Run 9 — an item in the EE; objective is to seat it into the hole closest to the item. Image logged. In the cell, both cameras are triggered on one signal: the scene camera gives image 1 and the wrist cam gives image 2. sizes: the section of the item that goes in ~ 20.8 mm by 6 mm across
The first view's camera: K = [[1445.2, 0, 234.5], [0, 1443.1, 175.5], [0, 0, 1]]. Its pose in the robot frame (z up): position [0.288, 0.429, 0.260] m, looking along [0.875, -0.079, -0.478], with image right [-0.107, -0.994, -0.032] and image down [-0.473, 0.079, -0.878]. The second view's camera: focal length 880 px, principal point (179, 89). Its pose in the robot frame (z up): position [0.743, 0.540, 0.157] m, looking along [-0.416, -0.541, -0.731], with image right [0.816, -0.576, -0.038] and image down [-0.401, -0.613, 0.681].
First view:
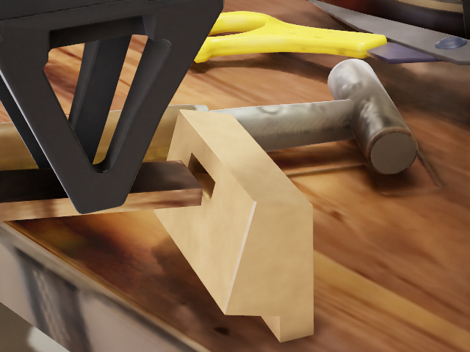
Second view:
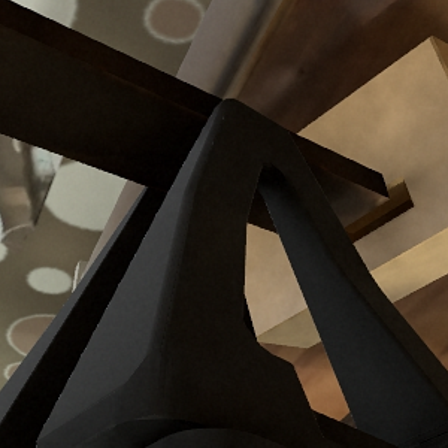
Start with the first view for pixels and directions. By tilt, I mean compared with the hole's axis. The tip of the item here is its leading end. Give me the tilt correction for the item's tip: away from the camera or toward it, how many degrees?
Away from the camera, 2°
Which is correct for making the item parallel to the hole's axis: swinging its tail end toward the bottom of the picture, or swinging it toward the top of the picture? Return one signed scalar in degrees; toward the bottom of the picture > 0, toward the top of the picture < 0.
-7
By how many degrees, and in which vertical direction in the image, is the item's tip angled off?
7° up
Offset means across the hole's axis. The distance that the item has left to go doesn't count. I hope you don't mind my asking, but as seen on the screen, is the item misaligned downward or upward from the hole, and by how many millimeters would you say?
Downward, 2 mm
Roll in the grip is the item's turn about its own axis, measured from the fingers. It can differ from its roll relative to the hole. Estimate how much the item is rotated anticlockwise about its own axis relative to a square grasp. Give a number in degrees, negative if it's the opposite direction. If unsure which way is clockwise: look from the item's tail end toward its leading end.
1
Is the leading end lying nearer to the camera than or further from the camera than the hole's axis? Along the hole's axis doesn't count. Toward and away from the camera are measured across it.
Nearer
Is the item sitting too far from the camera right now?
No
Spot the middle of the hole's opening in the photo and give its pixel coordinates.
(200, 177)
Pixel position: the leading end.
(191, 182)
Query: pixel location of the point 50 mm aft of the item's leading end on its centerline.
(37, 192)
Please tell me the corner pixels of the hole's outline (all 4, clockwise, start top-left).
(191, 152), (215, 182), (210, 203), (186, 172)
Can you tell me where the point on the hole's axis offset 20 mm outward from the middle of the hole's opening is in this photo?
(141, 172)
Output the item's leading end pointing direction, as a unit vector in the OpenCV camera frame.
[0.92, -0.06, 0.40]
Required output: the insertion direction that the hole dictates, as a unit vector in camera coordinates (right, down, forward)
[0.90, 0.07, 0.43]
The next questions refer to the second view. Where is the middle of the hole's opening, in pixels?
(366, 216)
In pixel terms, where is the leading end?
(348, 211)
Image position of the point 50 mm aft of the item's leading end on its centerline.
(154, 131)
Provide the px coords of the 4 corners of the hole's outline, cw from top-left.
(322, 225), (402, 175), (414, 206), (332, 255)
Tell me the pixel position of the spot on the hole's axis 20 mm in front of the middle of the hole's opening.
(302, 198)
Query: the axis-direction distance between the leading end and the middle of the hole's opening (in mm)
3 mm
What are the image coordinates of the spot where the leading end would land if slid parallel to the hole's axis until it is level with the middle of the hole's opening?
(358, 214)
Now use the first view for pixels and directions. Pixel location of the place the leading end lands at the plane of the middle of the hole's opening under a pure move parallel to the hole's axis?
(201, 183)
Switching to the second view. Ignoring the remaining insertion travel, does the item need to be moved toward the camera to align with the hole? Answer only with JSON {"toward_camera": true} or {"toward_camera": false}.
{"toward_camera": true}
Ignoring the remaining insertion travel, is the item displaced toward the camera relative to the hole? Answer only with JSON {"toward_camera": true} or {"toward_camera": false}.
{"toward_camera": false}
